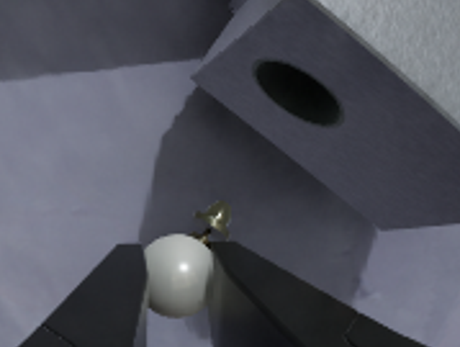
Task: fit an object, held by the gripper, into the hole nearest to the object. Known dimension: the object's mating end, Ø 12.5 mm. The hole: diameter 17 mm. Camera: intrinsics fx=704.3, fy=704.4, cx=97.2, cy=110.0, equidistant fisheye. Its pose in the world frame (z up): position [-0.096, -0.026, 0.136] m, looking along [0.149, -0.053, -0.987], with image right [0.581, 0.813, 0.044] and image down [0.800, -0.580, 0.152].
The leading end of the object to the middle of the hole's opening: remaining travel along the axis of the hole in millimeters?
24 mm
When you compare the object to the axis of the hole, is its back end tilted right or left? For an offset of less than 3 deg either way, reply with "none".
none
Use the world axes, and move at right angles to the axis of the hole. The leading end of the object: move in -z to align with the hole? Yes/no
yes
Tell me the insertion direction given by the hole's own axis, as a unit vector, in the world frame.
[-0.24, 0.91, -0.34]
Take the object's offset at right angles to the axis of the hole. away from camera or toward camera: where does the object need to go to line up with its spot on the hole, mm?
away from camera, 3 mm
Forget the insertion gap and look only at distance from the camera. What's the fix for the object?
Move it away from the camera.
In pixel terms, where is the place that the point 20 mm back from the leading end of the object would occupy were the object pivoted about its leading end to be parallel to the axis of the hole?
x=154, y=308
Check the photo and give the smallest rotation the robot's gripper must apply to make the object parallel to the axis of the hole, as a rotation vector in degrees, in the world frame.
[0, 0, 0]
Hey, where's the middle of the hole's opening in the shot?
x=297, y=94
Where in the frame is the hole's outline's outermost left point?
x=256, y=67
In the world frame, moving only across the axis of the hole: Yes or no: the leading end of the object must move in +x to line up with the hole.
yes
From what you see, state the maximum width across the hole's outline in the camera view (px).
97 px
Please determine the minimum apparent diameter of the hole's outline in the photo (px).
42 px
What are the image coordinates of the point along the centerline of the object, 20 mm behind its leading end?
x=154, y=308
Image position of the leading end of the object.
x=226, y=203
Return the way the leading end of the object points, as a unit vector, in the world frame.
[-0.24, 0.91, -0.34]
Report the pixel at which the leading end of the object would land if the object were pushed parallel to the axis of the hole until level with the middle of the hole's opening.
x=300, y=88
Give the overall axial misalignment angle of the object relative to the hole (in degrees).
0 deg
